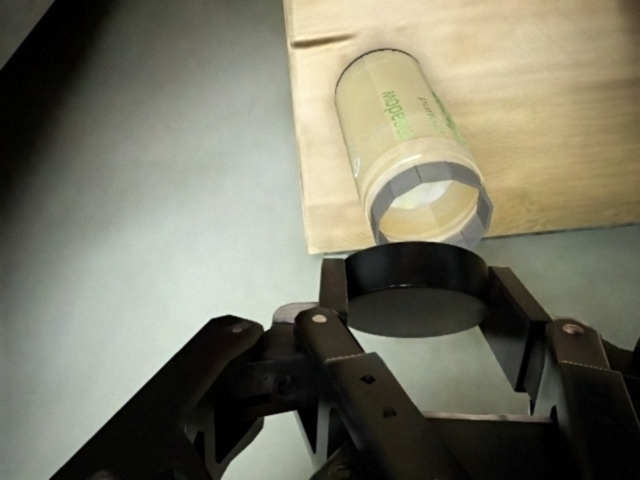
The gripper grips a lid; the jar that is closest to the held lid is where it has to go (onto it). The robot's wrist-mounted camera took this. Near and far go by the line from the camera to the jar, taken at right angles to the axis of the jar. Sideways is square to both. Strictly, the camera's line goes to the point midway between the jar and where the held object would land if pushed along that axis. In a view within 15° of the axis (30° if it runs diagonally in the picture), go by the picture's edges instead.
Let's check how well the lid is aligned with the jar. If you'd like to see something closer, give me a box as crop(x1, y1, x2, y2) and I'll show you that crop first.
crop(190, 100, 530, 440)
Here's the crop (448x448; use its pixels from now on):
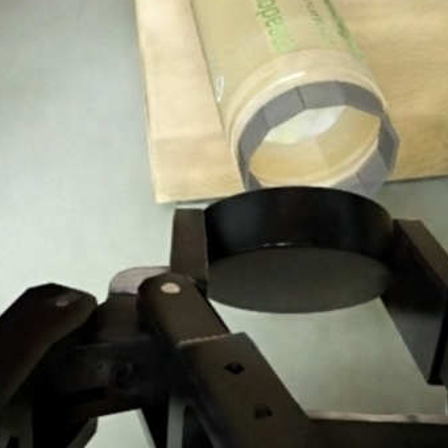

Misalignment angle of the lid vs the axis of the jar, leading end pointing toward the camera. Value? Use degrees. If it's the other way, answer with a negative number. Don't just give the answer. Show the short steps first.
If it were straight, the lid would be seen about 49° from end-on
It's seen about 66° from end-on
Its tail end leans 66 - 49 = 17° away from the camera, so its leading end points toward the camera
Final answer: 17

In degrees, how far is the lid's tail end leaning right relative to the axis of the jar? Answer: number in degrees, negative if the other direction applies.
-14

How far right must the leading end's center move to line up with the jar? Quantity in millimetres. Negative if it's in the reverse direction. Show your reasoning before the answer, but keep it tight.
Leading end at (290, 230), jar at (321, 165)
Gap along the axis ≈ 20.8 mm
Pushed straight on, it lands at (273, 174)
Its miss has a component of 48.3 px left
Scale that way ≈ 3.76 px/mm
Offset = 48.3 / 3.76 = 12.8 mm
Final answer: 12.8
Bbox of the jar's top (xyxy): [243, 101, 398, 220]
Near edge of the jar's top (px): (302, 107)
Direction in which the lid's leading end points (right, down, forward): [0.04, -0.89, 0.46]
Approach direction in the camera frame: [-0.10, -0.67, 0.73]
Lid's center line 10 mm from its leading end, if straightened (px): (299, 260)
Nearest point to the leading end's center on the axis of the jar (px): (342, 220)
